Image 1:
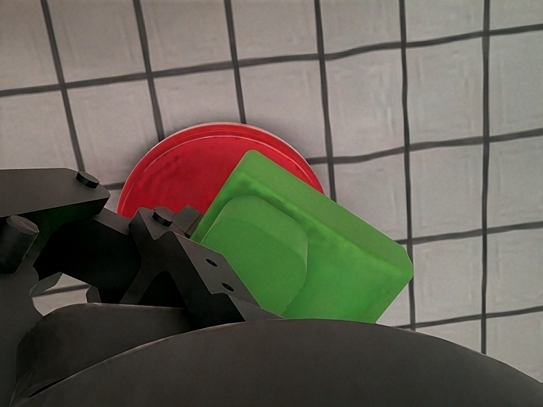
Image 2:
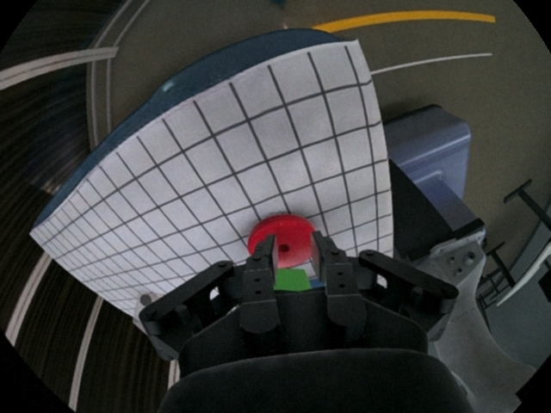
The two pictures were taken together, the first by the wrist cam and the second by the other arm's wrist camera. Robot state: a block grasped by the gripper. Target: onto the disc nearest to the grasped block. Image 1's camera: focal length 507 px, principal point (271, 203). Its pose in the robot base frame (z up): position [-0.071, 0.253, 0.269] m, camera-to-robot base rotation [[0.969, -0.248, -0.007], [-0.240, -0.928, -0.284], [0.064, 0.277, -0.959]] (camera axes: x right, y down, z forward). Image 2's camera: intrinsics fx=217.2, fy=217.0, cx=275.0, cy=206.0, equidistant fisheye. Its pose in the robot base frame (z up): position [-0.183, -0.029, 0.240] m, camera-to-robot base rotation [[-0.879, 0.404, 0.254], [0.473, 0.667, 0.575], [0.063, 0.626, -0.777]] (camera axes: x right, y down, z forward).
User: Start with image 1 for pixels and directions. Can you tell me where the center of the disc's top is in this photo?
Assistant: (224, 234)
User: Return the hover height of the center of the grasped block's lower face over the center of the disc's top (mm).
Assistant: 49.9
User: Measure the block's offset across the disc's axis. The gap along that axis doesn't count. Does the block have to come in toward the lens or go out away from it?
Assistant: out
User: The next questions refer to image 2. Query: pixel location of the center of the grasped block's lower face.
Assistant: (271, 284)
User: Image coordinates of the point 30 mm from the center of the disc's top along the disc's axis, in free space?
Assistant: (285, 266)
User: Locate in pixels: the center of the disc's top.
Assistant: (283, 248)
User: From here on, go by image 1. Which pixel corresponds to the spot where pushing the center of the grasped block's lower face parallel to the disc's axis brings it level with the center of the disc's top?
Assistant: (269, 226)
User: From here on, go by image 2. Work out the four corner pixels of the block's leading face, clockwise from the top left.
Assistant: (252, 266), (305, 268), (286, 297), (240, 297)
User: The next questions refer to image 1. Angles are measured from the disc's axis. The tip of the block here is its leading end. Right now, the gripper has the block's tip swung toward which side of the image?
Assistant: Right
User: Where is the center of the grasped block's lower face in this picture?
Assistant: (278, 271)
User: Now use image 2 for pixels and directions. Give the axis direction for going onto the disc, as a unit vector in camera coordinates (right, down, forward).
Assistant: [-0.06, -0.63, 0.78]
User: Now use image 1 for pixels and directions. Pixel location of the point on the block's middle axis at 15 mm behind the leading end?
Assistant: (275, 289)
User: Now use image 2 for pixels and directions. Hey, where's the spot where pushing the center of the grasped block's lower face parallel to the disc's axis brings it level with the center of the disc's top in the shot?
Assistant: (269, 253)
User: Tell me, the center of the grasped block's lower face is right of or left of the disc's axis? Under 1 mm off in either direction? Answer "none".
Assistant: Left
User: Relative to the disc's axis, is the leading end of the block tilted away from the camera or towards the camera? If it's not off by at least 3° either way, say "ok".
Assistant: ok
